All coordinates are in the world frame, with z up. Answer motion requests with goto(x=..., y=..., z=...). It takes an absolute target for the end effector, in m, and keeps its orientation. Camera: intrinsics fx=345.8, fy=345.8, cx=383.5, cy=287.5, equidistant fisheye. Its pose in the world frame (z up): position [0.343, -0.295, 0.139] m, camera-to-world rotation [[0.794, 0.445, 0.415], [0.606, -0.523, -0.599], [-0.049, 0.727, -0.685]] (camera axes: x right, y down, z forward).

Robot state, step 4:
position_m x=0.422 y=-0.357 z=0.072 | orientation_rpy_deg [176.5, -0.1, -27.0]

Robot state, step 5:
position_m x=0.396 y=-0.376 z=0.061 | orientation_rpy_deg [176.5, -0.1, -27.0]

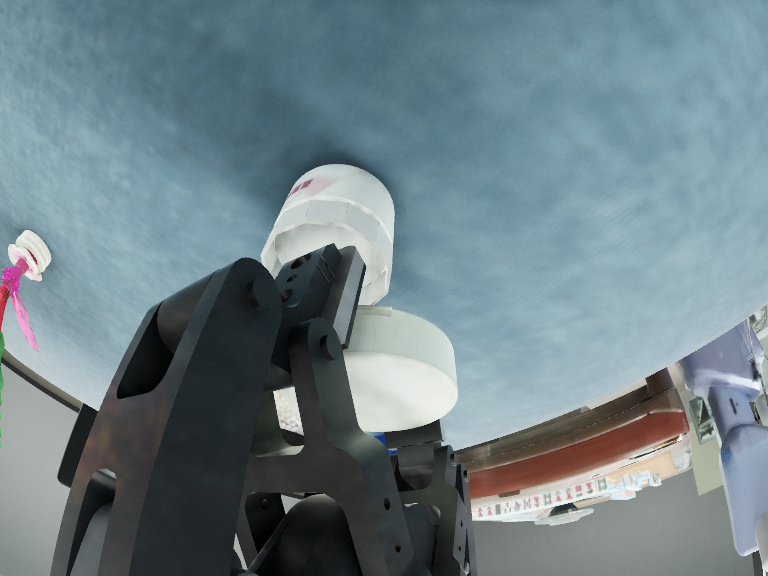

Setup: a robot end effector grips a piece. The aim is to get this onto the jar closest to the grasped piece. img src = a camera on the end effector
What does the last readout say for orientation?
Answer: [176.5, -0.1, -27.0]

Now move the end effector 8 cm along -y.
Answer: goto(x=0.396, y=-0.456, z=0.061)

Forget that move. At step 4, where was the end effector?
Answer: x=0.422 y=-0.357 z=0.072

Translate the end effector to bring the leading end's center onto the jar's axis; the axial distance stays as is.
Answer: goto(x=0.377, y=-0.385, z=0.061)
